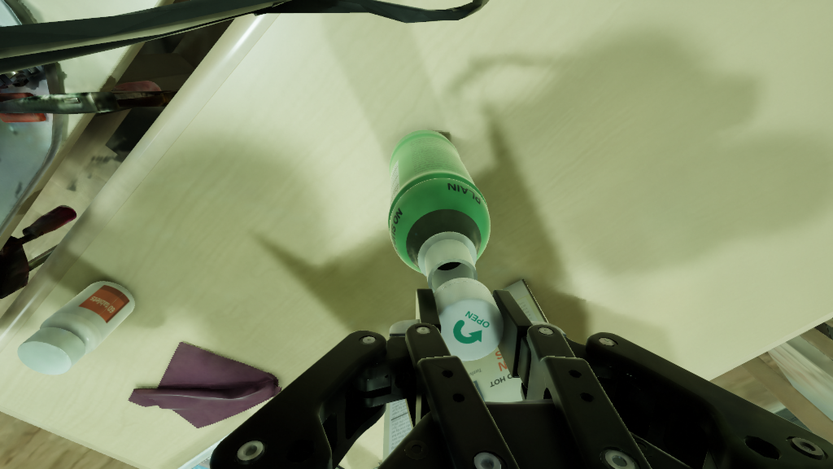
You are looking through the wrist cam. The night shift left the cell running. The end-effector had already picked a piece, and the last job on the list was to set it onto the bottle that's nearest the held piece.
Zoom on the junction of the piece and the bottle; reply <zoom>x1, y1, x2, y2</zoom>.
<zoom>400, 220, 530, 350</zoom>
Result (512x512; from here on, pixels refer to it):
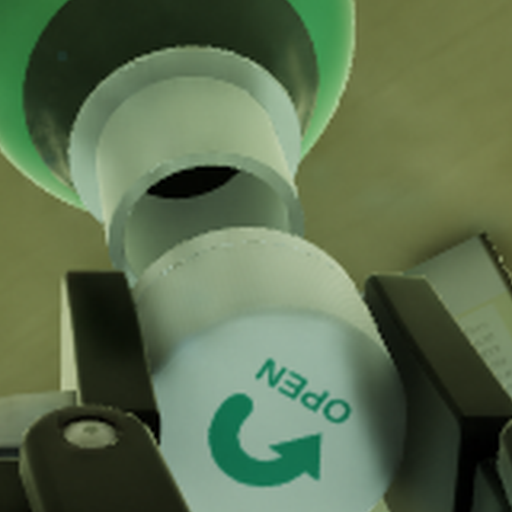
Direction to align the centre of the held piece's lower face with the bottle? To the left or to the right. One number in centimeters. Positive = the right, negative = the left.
-0.07
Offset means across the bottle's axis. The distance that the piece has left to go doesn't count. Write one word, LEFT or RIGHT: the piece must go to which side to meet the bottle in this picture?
LEFT
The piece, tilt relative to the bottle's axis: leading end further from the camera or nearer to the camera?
further
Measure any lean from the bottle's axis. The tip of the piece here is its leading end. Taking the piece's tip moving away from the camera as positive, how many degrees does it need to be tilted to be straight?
-12°
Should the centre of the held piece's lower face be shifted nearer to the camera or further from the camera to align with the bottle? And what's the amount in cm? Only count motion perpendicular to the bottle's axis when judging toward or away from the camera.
nearer, 0.63 cm
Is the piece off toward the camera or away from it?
away
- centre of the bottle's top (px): (206, 236)
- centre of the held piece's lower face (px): (240, 346)
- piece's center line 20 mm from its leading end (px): (271, 432)
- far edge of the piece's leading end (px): (269, 455)
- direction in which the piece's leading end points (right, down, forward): [-0.04, -0.26, 0.96]
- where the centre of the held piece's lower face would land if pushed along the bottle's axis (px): (222, 274)
